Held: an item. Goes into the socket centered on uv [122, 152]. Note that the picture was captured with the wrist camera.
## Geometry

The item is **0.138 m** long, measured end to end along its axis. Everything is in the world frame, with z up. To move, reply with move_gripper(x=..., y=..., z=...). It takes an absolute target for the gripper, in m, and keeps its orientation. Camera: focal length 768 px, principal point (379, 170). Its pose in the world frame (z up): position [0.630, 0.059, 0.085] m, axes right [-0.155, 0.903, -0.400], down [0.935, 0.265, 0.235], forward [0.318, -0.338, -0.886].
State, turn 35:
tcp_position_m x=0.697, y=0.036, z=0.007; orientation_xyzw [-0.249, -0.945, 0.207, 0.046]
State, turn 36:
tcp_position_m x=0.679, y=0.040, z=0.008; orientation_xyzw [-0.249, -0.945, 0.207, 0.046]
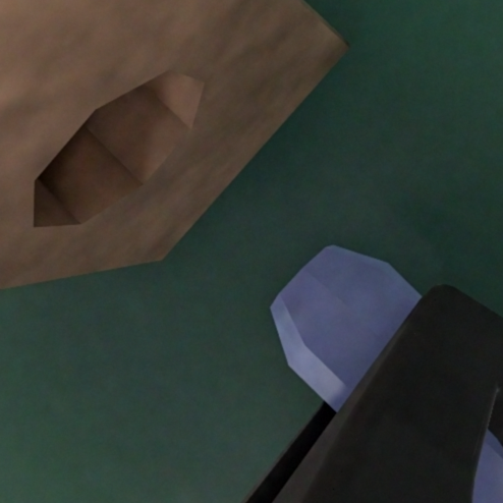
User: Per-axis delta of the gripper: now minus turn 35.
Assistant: x=-0.018, y=0.004, z=0.001

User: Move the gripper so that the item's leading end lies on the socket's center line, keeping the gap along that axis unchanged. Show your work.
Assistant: Now at x=0.679, y=0.040, z=0.008
Move by x=-0.011, y=0.006, z=0.022
x: 0.679 - 0.011 = 0.668
y: 0.040 + 0.006 = 0.046
z: 0.008 + 0.022 = 0.030
Final answer: move_gripper(x=0.668, y=0.046, z=0.030)
